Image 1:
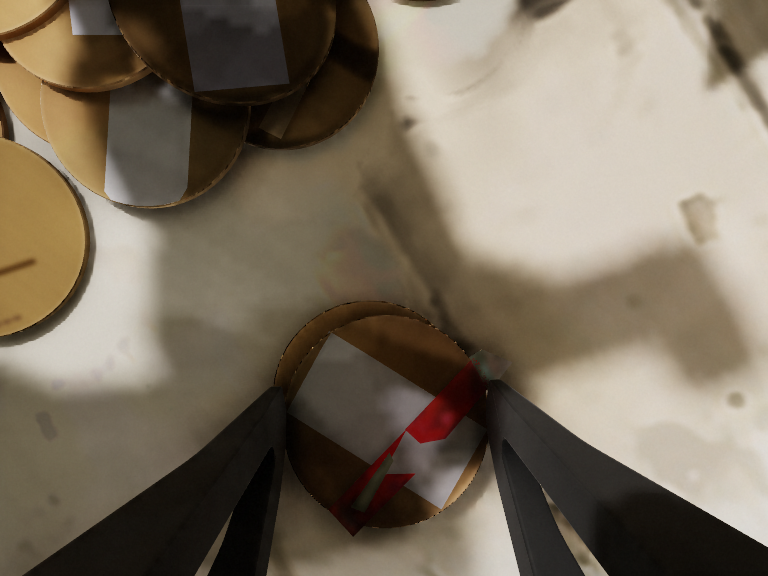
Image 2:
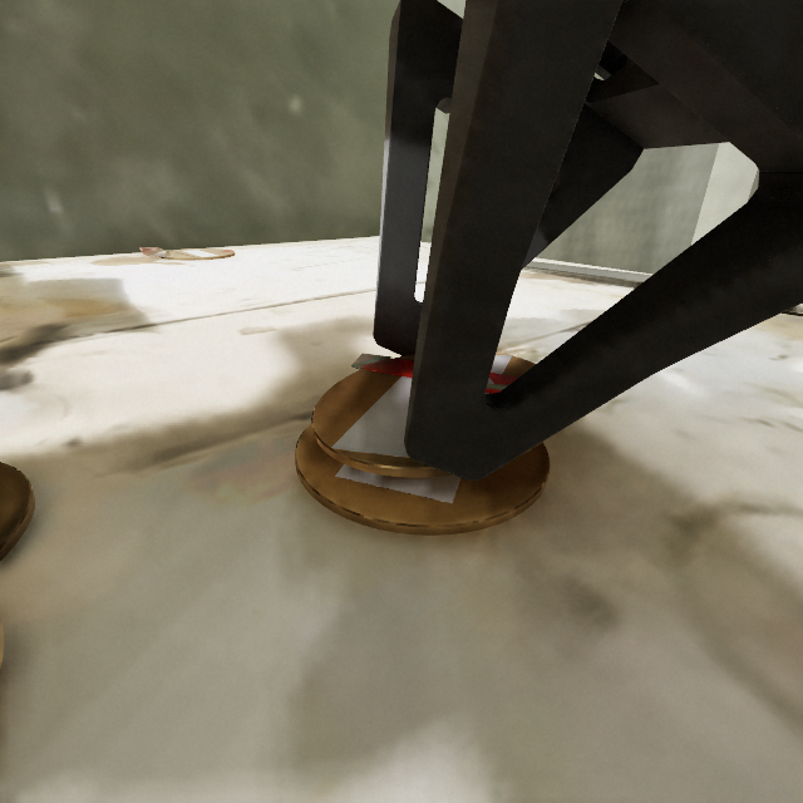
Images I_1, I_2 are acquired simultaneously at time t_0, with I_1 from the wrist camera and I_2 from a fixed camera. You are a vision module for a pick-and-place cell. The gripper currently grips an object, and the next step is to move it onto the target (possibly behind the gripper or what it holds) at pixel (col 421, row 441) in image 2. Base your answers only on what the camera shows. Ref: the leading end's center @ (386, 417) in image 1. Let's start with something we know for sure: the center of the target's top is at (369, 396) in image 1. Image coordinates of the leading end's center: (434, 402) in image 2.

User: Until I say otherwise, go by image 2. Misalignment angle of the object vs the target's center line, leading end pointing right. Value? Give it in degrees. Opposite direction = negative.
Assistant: +8.5
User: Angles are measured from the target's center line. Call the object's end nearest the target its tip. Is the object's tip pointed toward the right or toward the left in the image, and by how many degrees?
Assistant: Toward the right, 8.5°
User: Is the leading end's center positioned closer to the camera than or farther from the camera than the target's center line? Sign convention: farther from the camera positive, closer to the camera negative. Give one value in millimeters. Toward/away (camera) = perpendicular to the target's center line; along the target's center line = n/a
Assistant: +5.3
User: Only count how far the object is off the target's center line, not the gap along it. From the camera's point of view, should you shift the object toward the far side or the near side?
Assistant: The near side
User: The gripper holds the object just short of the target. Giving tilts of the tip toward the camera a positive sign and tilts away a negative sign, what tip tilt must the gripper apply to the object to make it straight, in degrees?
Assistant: +2.2°
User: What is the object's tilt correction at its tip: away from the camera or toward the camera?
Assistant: The tip needs 2.2° toward the camera.
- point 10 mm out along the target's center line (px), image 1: (369, 408)
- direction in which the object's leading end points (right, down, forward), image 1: [-0.03, 0.11, 0.99]
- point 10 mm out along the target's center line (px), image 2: (423, 401)
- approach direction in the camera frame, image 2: [-0.02, 0.90, 0.43]
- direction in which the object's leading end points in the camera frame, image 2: [0.13, 0.88, 0.45]
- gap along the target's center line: 7.3 mm
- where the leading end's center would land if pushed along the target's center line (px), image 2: (433, 430)
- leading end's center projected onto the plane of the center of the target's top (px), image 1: (385, 408)
